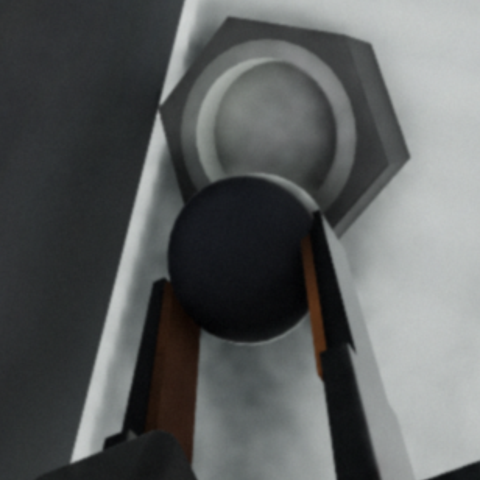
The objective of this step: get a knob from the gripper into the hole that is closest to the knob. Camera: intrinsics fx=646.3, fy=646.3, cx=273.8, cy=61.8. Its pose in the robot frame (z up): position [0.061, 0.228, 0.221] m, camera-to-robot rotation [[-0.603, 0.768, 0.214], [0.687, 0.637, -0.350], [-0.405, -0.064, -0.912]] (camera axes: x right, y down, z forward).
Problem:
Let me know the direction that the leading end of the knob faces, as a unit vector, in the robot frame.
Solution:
[0.16, -0.09, -0.98]
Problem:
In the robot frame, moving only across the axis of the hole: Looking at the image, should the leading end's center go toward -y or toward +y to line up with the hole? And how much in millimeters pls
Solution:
-y, 26.4 mm
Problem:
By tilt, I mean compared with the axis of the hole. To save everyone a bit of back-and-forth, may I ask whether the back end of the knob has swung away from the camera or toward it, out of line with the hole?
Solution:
Toward
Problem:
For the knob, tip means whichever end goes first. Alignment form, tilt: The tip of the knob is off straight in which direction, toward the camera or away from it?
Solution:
The tip is off straight by 11° away from the camera.
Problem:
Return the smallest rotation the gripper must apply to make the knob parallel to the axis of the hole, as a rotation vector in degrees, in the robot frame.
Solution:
[5, 9, 0]
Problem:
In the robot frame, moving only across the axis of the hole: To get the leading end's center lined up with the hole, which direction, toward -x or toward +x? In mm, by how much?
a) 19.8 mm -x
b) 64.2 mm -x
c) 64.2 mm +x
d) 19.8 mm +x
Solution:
a
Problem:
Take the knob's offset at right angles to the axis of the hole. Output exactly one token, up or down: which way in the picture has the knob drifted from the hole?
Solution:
down
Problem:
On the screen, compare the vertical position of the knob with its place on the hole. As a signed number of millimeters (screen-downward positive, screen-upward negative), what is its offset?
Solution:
+32.9 mm
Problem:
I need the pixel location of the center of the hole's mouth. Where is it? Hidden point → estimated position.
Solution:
(263, 135)
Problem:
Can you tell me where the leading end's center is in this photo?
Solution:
(259, 249)
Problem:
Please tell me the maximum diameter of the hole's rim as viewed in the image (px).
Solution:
156 px
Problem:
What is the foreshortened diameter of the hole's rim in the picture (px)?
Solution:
140 px
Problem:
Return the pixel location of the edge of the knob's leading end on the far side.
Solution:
(190, 267)
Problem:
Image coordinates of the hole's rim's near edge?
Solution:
(333, 113)
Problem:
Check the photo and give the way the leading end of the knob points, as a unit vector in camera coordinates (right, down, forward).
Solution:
[0.24, 0.13, 0.96]
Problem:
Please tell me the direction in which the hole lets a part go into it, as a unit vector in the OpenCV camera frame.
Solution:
[0.41, 0.06, 0.91]
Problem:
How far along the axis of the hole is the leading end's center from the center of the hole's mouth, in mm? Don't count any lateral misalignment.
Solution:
17.4 mm
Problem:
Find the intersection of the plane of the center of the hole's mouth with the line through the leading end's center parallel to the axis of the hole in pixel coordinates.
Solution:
(282, 238)
